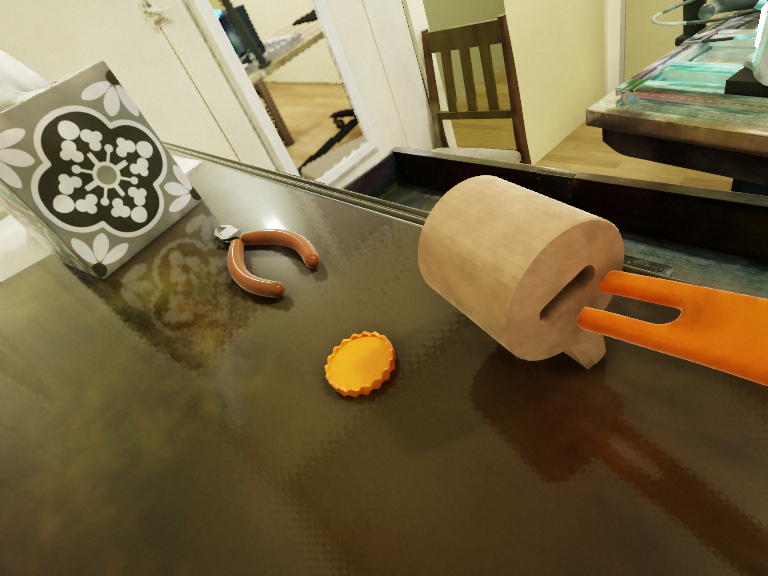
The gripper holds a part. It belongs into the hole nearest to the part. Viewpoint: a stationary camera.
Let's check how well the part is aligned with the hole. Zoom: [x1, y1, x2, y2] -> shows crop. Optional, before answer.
[500, 220, 760, 480]
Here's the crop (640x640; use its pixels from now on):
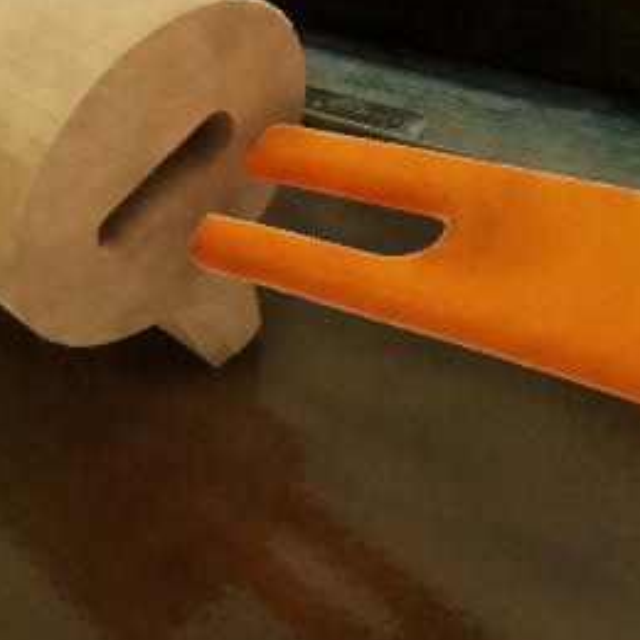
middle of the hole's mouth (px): (166, 184)
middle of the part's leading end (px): (230, 193)
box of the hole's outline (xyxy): [96, 111, 232, 256]
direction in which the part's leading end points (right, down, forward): [-0.48, -0.19, 0.86]
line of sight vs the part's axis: 56°
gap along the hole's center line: 4 mm
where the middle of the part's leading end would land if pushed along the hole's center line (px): (207, 180)

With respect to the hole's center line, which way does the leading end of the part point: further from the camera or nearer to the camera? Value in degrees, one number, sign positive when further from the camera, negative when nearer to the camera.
7

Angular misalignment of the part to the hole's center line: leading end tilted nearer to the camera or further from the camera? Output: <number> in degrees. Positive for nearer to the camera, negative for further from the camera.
-7

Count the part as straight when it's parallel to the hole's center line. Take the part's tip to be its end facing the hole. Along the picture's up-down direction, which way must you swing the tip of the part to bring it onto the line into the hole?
Upward

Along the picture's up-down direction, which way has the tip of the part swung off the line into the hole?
Downward

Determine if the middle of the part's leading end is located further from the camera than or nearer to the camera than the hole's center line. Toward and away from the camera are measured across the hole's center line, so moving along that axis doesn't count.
further

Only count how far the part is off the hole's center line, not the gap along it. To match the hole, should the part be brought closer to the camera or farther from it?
Closer

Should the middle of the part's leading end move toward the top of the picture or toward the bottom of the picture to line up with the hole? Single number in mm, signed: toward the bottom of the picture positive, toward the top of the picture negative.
3

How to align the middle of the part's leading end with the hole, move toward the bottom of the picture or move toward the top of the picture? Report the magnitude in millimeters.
3 mm down
